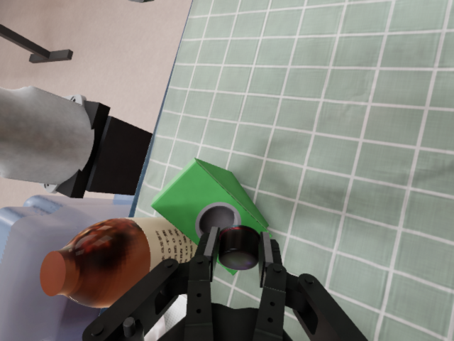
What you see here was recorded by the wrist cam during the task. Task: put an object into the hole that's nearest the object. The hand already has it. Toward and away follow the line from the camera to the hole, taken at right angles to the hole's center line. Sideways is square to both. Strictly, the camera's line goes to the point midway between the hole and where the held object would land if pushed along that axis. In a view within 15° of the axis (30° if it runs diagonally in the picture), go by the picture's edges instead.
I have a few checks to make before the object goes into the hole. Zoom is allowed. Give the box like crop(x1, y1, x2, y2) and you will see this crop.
crop(170, 180, 280, 290)
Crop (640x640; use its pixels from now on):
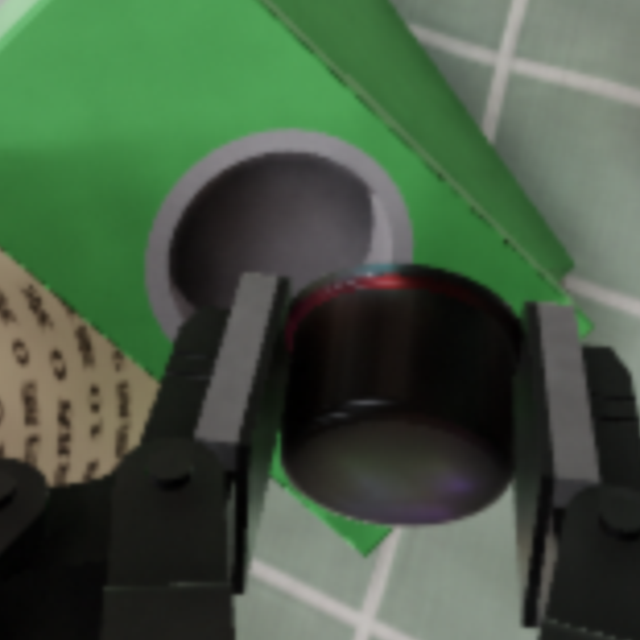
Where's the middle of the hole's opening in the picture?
[281, 260]
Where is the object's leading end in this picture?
[403, 333]
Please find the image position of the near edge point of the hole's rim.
[234, 163]
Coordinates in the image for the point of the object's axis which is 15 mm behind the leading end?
[397, 433]
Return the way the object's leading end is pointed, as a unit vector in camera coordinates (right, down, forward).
[0.09, -0.66, 0.75]
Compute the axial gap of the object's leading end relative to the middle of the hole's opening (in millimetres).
27
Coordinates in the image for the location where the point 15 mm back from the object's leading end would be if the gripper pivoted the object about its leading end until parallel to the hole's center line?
[432, 386]
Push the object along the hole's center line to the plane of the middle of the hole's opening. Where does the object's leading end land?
[360, 257]
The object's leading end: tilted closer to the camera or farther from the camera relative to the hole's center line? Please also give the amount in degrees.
23° closer
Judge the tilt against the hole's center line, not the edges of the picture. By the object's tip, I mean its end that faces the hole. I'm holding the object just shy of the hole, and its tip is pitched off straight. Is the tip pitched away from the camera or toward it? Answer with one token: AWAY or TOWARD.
TOWARD
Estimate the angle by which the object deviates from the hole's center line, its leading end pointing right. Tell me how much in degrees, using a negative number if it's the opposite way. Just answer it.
26
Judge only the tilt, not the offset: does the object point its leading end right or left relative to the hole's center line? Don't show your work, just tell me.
right
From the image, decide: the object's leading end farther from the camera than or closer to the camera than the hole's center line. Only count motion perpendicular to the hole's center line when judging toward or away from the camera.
farther
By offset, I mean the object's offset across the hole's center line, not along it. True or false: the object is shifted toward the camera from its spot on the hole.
False
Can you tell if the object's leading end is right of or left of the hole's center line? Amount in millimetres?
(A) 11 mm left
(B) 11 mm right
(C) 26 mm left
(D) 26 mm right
B
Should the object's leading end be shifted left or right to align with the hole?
left
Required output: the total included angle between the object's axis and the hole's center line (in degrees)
35
